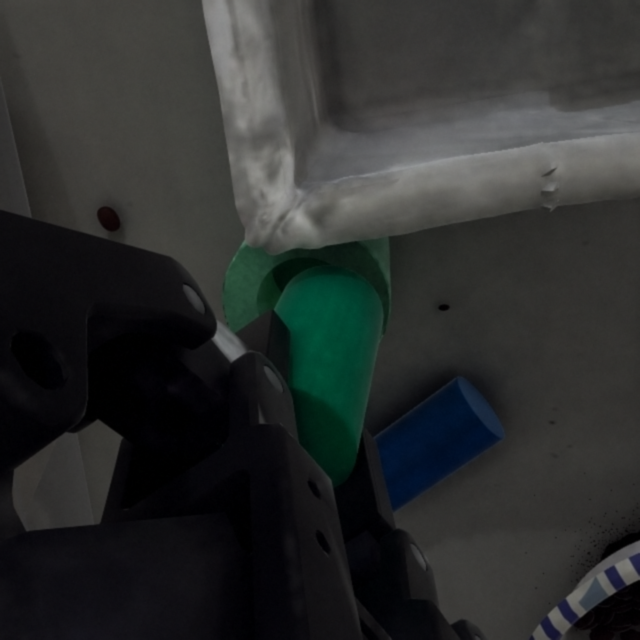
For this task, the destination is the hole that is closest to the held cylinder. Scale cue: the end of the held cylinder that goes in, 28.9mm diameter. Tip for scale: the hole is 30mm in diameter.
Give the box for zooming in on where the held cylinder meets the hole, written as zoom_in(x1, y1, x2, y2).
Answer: zoom_in(230, 140, 570, 480)
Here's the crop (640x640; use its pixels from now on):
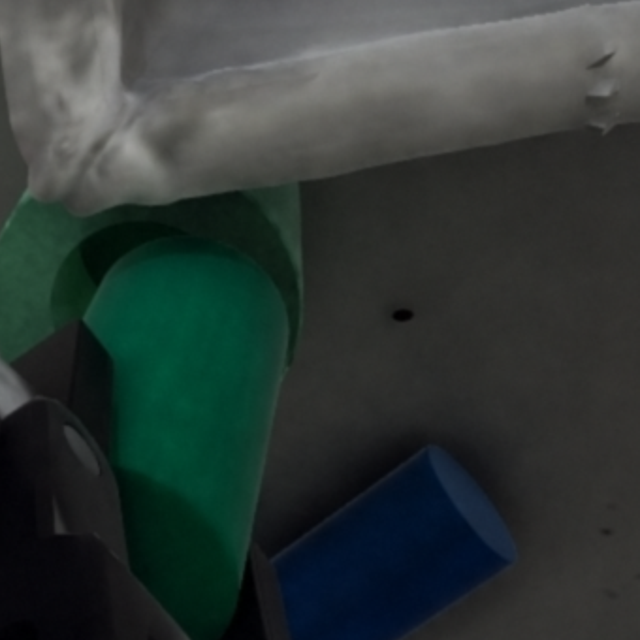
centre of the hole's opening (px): (142, 309)
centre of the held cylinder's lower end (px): (190, 325)
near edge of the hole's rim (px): (160, 223)
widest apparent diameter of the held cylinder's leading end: 198 px
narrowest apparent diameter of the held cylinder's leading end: 174 px
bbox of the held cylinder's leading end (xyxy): [93, 234, 289, 411]
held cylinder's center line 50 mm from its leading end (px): (124, 521)
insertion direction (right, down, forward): [0.08, -0.40, 0.91]
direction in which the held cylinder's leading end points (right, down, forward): [0.16, -0.45, 0.88]
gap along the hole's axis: 19 mm
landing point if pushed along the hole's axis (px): (198, 279)
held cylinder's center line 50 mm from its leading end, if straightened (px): (160, 499)

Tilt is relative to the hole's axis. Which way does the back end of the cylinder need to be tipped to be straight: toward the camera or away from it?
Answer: The back end needs to be tipped toward the camera.

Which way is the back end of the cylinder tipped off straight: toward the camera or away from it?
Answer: The back end is tipped away from the camera.

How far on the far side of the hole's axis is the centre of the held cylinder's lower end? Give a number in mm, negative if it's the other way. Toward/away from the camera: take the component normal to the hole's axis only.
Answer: -7

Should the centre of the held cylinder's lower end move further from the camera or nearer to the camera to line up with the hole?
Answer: further

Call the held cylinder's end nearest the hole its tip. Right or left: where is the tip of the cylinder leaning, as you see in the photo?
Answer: right

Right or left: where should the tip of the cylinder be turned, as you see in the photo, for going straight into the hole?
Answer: left
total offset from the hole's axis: 10 mm
